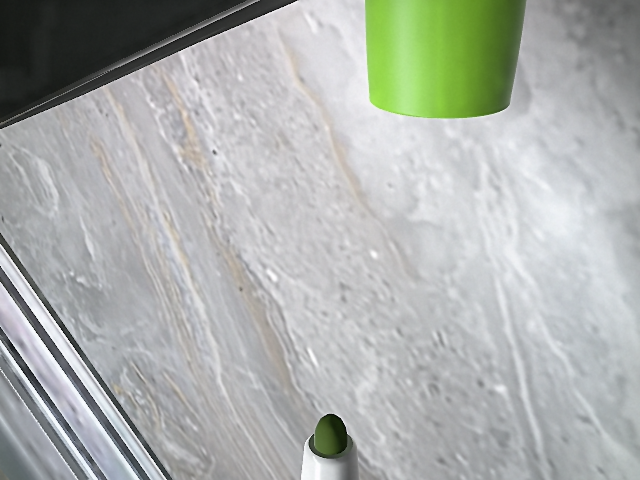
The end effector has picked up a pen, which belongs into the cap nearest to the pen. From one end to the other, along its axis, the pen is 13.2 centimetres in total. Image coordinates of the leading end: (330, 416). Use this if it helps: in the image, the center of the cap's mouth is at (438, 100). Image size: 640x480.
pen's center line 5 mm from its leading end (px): (330, 466)
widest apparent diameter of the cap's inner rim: 124 px
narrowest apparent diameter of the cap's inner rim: 29 px
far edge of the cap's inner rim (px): (435, 87)
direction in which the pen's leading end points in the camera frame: [0.00, -0.90, -0.44]
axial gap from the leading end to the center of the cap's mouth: 21.4 mm
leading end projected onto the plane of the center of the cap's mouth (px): (330, 143)
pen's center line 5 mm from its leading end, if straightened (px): (331, 468)

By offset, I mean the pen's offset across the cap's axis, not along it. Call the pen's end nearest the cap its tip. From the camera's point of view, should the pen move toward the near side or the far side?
Toward the far side.

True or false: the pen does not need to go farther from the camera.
False

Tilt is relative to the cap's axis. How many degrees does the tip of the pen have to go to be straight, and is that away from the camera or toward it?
2.3°, away from the camera

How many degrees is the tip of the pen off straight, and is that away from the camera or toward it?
2.3°, toward the camera
